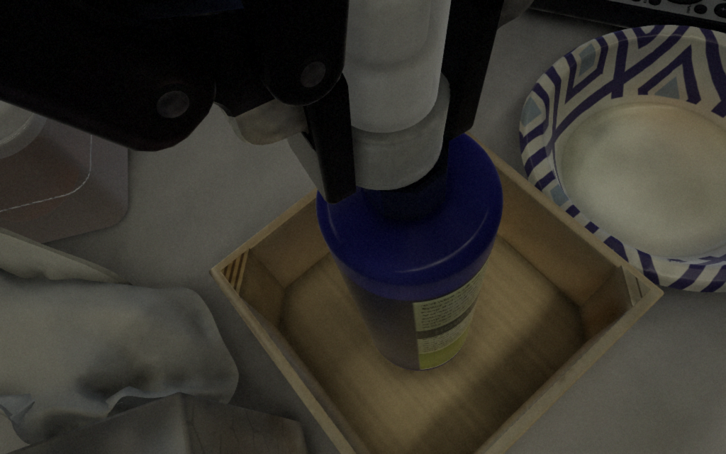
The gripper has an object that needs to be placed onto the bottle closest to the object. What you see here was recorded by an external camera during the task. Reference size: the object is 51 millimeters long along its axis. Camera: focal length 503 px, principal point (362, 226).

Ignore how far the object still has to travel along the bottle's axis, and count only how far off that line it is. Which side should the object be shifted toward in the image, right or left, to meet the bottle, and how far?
Right, 4.5 mm

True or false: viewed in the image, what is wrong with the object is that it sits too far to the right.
False

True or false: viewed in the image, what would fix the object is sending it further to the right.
True

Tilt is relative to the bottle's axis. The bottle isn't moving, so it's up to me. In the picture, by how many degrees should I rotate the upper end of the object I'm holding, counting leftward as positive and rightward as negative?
5.3°

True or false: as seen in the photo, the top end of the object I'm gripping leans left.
False

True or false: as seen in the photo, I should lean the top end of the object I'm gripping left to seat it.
True

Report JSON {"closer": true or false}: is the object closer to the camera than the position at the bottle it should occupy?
{"closer": false}
